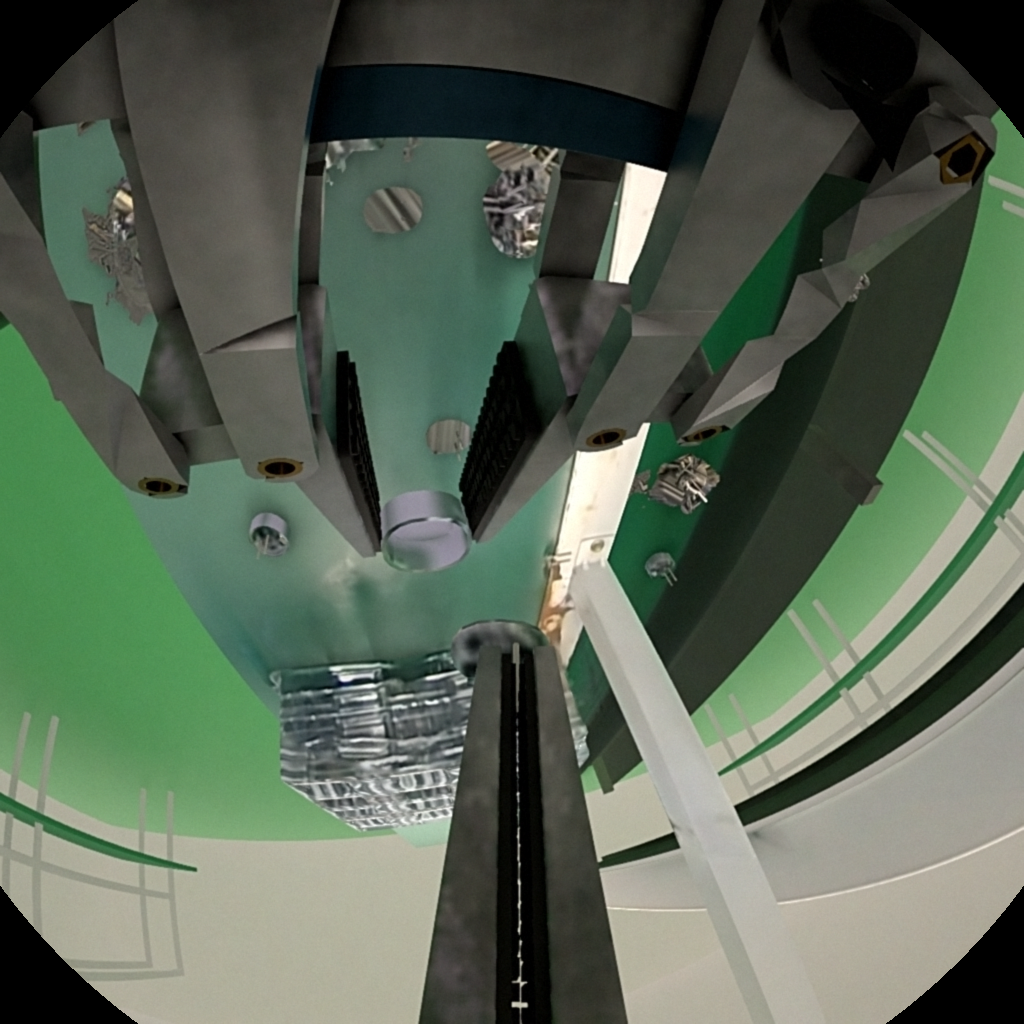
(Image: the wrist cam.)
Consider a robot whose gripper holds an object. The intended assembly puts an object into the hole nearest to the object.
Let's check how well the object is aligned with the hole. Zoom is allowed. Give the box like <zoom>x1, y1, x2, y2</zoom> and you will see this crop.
<zoom>300, 440, 590, 730</zoom>
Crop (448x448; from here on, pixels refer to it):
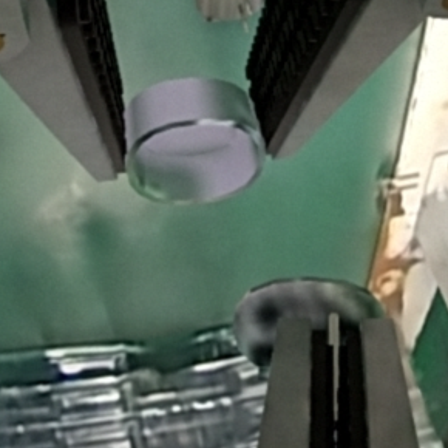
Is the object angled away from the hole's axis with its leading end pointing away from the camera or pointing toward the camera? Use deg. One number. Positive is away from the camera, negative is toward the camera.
21
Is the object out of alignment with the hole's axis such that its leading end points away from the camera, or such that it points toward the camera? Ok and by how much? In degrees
21° away
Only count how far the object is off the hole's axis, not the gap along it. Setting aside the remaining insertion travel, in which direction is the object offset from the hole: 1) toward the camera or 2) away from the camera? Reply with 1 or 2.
2
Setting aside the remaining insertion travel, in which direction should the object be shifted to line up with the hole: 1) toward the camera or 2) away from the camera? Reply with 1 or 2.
1
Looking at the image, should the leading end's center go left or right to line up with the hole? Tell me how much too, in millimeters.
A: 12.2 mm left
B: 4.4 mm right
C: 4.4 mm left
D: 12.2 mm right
A
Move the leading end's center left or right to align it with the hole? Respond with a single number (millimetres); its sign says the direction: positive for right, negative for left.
-12.2
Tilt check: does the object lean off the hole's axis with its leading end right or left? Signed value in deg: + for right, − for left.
13
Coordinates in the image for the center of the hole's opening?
(196, 163)
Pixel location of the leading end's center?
(309, 327)
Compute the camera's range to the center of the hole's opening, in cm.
12.9 cm
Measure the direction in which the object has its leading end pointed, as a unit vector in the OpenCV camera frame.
[0.00, -0.38, 0.93]
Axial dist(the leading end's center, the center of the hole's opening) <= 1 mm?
No
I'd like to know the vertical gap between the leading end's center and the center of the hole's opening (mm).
38.6
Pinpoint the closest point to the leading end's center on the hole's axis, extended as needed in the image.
(231, 340)
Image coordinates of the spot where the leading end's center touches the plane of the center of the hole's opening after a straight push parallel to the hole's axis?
(260, 156)
